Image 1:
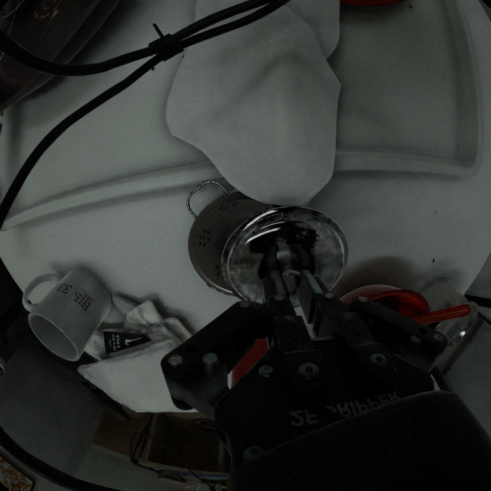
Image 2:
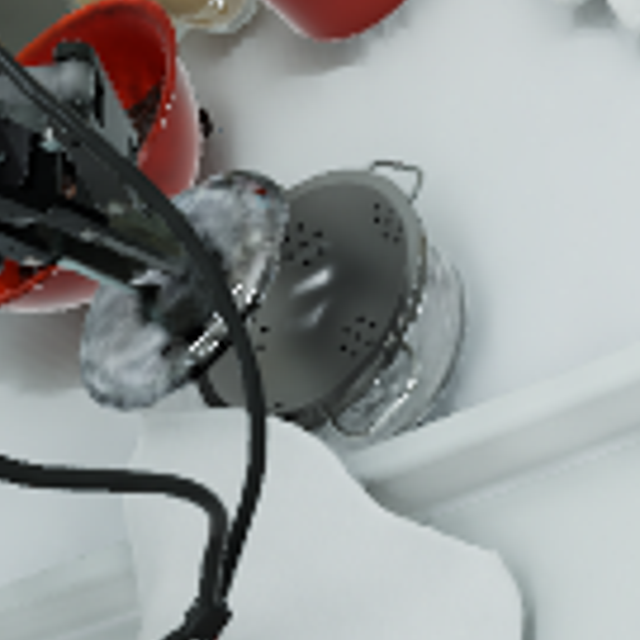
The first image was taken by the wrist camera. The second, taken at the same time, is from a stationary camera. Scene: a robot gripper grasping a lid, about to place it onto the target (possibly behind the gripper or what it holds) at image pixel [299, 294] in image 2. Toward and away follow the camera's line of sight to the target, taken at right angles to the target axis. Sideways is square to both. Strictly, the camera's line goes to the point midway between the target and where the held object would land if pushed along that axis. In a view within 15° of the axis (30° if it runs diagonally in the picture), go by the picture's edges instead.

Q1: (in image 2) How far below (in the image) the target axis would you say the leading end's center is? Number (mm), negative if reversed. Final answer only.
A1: 21.8
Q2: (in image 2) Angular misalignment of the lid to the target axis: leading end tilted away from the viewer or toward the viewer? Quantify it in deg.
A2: 6° toward
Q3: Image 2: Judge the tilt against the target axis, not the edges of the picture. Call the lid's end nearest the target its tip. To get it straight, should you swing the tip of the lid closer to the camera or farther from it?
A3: farther
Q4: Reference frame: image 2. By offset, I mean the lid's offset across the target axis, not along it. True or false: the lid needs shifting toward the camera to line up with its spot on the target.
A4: True
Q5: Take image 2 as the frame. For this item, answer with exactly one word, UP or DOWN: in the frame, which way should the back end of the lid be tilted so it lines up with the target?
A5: DOWN
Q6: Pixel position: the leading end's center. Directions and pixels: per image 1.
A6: [286, 266]
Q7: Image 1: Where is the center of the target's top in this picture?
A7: [246, 251]
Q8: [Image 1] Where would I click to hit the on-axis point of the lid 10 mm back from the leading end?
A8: [288, 274]
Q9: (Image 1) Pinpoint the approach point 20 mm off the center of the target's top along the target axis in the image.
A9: [245, 263]
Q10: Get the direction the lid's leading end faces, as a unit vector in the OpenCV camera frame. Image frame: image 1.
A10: [-0.02, -0.54, 0.84]
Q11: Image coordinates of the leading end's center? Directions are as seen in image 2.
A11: [180, 288]
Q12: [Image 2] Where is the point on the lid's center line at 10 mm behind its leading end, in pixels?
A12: [160, 272]
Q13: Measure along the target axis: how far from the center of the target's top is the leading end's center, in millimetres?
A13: 26.4 mm
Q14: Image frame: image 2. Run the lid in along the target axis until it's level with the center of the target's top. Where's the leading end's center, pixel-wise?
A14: [230, 322]
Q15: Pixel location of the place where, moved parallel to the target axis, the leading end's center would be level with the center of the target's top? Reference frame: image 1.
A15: [282, 249]
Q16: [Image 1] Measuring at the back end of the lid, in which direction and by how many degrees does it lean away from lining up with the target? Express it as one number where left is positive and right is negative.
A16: -2°
